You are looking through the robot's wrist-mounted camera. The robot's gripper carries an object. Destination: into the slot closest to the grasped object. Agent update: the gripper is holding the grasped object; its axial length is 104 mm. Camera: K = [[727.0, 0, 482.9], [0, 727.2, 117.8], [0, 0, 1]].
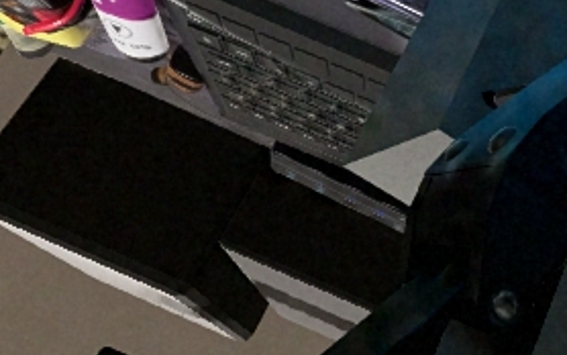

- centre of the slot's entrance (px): (501, 106)
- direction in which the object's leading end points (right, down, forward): [-0.44, 0.03, 0.90]
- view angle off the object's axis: 28°
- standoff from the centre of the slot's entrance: 3 mm
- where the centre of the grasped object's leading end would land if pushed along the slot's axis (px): (496, 107)
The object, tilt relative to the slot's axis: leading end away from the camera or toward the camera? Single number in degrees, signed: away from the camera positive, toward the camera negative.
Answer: 8
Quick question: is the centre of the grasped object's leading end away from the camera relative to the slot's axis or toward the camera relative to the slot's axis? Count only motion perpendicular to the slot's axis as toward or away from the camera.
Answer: toward
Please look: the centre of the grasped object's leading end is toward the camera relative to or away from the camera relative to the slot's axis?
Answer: toward
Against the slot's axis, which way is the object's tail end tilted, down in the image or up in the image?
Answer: down
